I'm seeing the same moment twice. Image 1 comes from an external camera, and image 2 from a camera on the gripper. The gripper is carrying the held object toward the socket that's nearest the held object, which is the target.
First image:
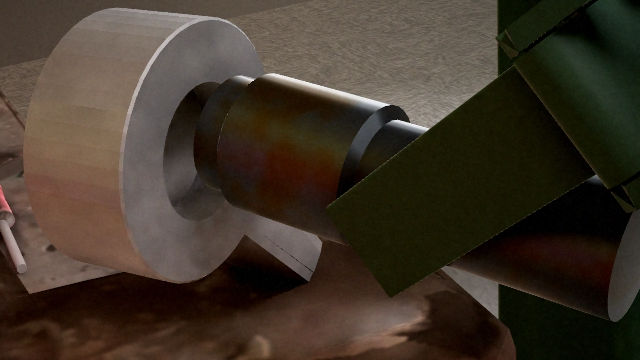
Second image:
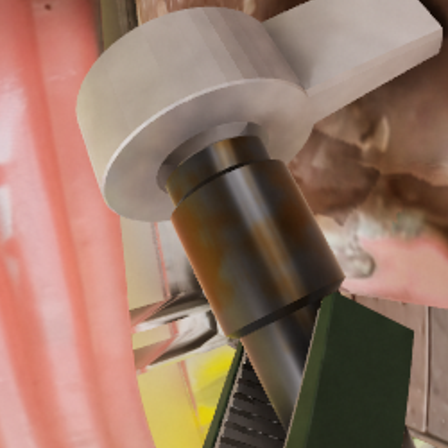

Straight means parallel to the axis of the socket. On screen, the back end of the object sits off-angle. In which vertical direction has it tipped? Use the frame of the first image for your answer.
Down
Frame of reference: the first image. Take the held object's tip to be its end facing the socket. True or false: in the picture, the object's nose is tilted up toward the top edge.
True
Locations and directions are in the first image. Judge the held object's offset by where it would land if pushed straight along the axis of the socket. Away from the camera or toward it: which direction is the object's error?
Away from the camera.
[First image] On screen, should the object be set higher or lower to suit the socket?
lower
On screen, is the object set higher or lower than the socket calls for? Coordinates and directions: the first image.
higher
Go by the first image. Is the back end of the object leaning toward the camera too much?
Yes
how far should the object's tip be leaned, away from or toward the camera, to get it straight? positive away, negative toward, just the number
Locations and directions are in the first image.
-3°
